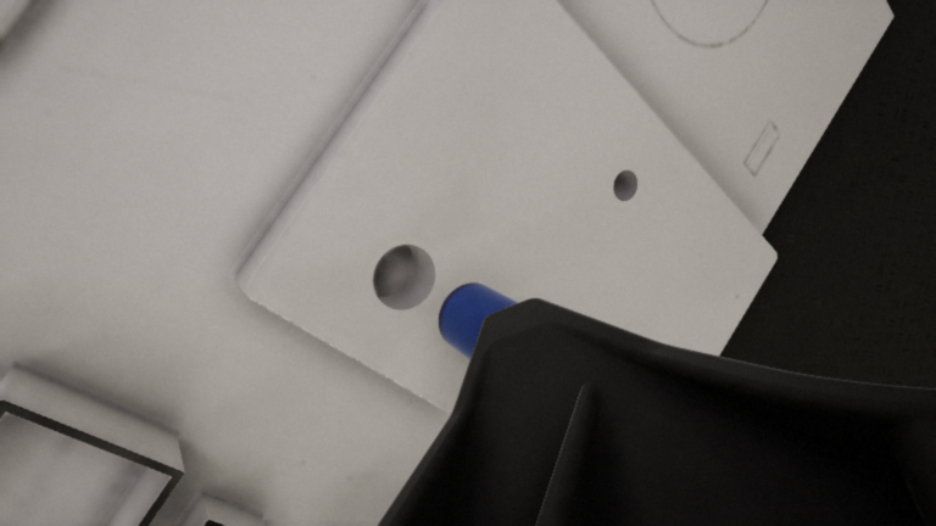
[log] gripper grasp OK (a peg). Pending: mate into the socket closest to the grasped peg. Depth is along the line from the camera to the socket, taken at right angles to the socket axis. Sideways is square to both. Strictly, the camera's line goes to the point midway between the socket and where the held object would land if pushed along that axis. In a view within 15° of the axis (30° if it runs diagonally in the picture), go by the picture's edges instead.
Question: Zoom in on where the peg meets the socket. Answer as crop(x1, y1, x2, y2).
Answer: crop(360, 220, 540, 400)
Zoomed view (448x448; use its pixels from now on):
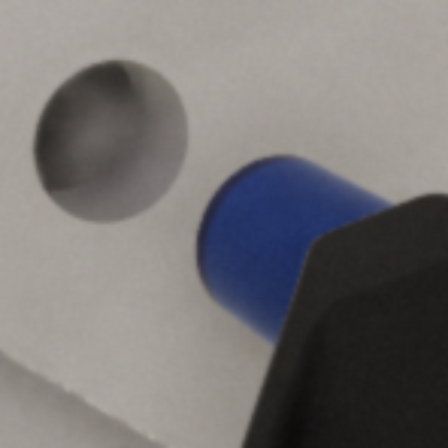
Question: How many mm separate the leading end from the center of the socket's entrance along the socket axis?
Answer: 22 mm
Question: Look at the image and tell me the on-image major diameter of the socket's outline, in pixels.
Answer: 167 px
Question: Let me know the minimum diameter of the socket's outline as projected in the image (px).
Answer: 148 px
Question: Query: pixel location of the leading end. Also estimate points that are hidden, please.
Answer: [271, 237]
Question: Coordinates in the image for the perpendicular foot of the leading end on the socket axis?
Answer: [207, 195]
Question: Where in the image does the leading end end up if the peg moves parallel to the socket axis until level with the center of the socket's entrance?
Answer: [172, 181]
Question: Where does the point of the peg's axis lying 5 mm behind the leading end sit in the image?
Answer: [297, 253]
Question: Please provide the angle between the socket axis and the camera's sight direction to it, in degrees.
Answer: 26°
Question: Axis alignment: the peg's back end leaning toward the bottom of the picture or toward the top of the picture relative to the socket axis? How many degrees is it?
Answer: Down, 1°
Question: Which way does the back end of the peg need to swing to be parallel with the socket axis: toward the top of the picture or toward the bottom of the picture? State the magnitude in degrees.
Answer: Up, 1°
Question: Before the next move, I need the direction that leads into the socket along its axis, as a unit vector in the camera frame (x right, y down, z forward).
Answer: [-0.47, -0.20, 0.86]
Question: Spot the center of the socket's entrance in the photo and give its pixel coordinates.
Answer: [113, 142]
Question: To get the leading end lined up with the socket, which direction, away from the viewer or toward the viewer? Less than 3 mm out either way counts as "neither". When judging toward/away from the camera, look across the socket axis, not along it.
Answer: Toward
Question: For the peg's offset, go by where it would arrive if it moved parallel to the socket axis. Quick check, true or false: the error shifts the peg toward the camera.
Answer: False
